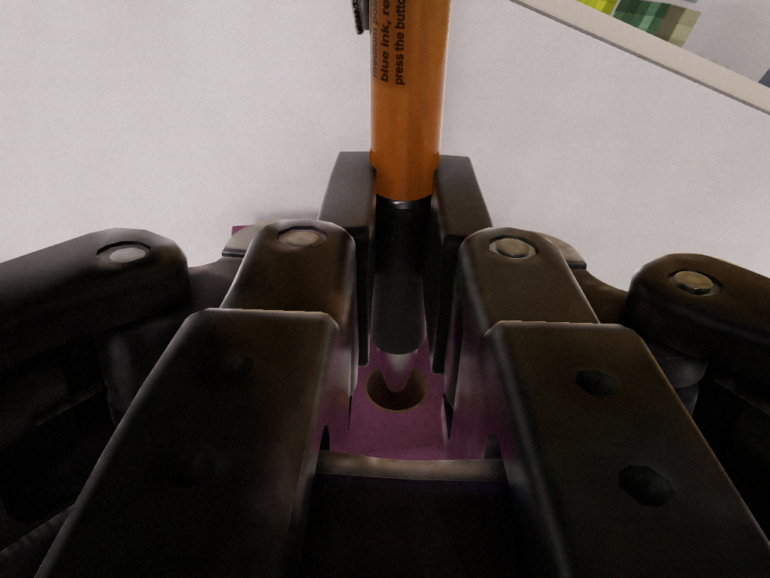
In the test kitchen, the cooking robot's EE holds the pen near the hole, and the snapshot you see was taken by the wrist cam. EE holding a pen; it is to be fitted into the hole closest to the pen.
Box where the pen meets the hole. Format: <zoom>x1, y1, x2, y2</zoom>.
<zoom>260, 220, 560, 520</zoom>
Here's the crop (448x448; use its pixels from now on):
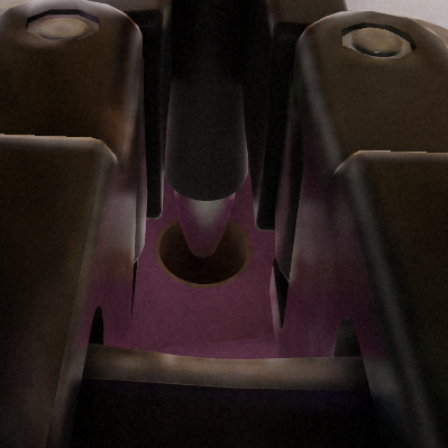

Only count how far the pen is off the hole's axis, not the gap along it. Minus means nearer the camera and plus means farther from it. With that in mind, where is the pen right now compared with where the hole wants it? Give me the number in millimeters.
-4 mm

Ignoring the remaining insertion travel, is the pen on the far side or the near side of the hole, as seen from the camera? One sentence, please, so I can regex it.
It is on the near side.

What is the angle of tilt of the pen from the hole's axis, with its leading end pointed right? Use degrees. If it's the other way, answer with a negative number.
0

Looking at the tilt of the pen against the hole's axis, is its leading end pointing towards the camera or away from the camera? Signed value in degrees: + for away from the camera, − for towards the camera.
0

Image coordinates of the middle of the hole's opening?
[203, 248]

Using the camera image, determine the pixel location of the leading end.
[202, 249]

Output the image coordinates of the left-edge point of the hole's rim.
[159, 247]

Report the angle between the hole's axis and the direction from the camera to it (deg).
41°

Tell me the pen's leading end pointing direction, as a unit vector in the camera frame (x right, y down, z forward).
[-0.01, 0.76, 0.65]

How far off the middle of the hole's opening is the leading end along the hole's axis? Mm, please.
4 mm

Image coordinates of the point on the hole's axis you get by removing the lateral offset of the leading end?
[204, 230]

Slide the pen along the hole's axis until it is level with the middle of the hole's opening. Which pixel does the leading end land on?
[201, 267]
